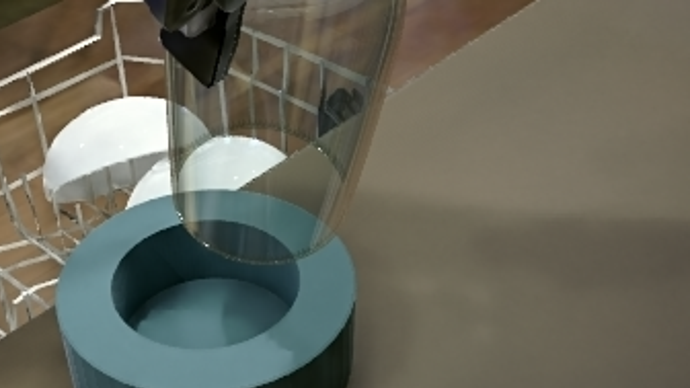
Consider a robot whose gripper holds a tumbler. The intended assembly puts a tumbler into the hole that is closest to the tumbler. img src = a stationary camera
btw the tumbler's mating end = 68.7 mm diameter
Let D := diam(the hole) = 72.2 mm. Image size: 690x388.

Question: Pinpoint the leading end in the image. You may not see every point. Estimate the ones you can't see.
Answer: [261, 192]
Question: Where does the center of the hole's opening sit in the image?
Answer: [205, 280]
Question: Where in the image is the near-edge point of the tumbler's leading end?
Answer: [265, 266]
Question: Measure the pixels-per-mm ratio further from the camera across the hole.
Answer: 1.8
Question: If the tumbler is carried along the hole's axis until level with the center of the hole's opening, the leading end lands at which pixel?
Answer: [263, 257]
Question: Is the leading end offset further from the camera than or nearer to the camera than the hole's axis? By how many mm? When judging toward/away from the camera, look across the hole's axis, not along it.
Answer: Further, 11.2 mm
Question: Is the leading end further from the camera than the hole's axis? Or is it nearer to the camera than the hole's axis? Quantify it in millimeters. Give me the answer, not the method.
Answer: Further, 11.2 mm
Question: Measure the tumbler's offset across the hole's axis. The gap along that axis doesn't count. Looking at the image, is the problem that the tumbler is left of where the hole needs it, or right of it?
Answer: It's right of it.
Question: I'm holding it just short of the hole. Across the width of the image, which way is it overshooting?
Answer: To the right.
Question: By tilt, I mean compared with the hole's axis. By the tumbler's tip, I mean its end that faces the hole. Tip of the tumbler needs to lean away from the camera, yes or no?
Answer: No
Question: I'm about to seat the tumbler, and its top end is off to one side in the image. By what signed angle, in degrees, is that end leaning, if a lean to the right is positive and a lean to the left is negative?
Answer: 5.5°
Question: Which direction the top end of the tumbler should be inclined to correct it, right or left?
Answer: It should be inclined to the left.
